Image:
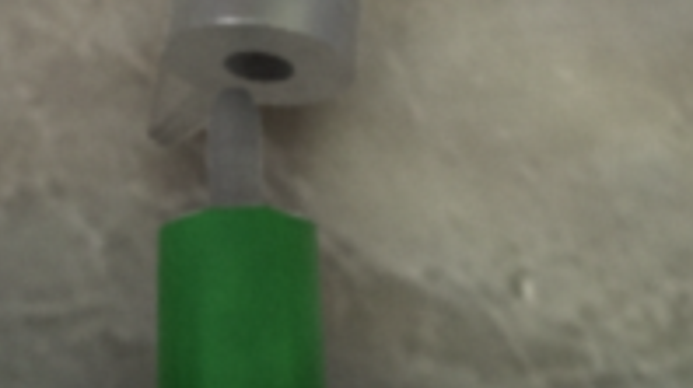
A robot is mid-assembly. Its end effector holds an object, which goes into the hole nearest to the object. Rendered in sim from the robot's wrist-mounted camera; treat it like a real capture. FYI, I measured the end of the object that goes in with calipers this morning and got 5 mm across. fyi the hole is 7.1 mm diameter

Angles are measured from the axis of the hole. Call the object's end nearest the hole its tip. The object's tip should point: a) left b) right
b
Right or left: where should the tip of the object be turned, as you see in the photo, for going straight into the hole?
right
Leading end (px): (233, 91)
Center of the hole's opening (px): (258, 67)
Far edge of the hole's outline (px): (256, 81)
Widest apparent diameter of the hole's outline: 72 px
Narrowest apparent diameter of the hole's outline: 29 px
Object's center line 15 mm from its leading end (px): (237, 247)
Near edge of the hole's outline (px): (261, 52)
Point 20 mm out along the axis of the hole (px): (233, 274)
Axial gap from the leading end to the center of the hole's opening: 2.7 mm
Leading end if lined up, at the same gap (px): (255, 92)
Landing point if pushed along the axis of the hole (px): (236, 66)
